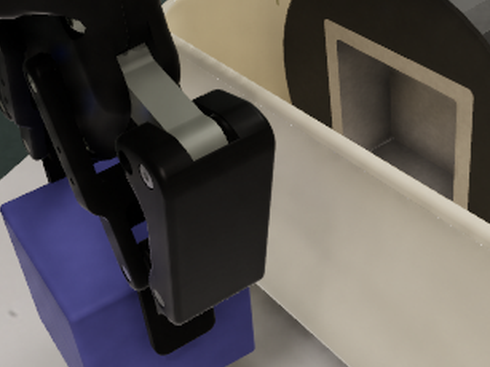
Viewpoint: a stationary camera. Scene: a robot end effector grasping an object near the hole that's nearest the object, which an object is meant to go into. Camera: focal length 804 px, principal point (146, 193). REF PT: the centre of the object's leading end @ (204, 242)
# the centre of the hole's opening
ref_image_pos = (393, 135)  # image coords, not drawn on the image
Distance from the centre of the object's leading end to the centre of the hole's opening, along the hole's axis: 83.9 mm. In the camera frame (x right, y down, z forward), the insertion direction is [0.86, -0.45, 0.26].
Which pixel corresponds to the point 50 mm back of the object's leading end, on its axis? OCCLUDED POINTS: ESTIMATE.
(76, 306)
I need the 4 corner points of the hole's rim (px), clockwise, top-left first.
(336, 38), (457, 100), (452, 236), (344, 162)
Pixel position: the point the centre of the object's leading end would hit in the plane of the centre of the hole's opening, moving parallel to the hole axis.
(391, 139)
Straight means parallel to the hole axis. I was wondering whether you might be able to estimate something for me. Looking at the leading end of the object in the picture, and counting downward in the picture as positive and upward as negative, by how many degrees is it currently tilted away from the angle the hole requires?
+2°
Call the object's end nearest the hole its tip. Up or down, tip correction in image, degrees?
Up 2°
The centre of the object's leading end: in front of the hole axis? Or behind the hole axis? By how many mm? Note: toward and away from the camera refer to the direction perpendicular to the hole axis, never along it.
Behind, 2.4 mm
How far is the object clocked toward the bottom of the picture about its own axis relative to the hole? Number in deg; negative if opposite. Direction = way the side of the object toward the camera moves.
4
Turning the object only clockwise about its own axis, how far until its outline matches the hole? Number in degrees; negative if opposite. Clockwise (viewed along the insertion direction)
-4
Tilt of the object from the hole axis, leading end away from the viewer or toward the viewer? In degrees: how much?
Away, 1°
